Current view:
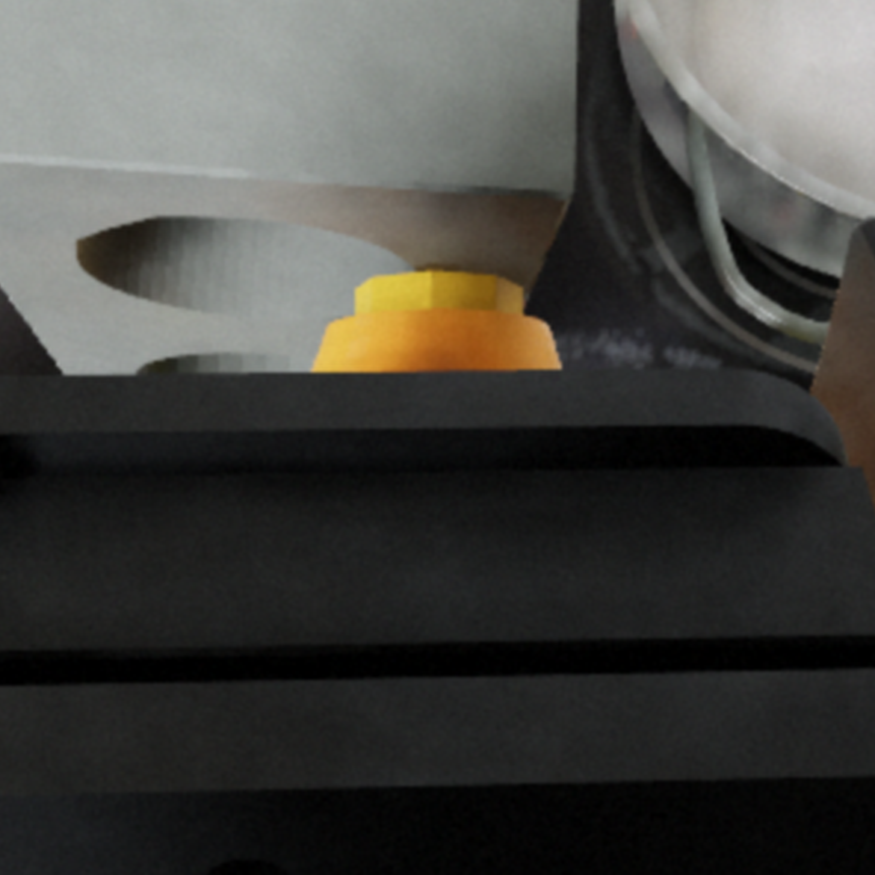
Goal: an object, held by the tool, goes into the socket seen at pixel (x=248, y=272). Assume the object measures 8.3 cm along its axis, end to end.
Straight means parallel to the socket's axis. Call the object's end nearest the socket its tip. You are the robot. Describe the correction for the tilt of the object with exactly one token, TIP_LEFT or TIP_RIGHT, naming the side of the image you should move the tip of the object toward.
TIP_RIGHT
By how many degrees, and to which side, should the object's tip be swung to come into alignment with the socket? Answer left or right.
2 degrees, right
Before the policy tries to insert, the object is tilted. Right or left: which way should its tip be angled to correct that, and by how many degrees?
Right, 2 degrees
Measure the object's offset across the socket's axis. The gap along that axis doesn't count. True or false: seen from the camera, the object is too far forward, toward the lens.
True
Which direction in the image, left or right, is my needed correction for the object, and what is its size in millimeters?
Left, 21.5 mm
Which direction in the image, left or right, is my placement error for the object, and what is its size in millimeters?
Right, 21.5 mm
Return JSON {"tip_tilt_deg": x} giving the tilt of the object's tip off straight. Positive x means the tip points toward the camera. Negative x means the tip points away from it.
{"tip_tilt_deg": 5}
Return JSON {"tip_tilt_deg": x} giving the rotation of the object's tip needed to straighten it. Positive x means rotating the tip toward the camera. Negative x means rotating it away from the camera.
{"tip_tilt_deg": -5}
